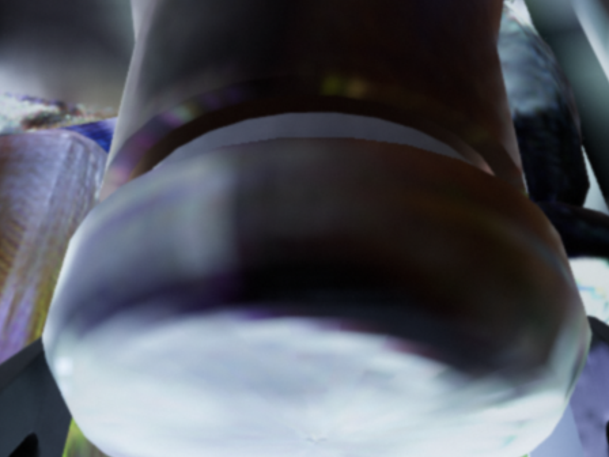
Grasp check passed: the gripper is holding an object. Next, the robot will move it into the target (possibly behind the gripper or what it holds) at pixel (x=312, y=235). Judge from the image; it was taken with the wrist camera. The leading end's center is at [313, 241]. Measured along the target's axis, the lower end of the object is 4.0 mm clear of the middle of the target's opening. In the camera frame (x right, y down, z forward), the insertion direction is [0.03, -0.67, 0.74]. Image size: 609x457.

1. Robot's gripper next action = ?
Shift the object 0.0036 m farther from the camera. Then slide it straight in.
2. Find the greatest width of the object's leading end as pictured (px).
368 px
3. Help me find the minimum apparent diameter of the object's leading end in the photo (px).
216 px
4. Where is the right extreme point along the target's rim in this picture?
[504, 239]
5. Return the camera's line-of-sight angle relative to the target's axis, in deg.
54°
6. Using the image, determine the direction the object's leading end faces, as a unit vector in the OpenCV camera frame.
[0.00, -0.68, 0.73]
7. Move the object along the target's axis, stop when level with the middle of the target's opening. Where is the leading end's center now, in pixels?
[313, 224]
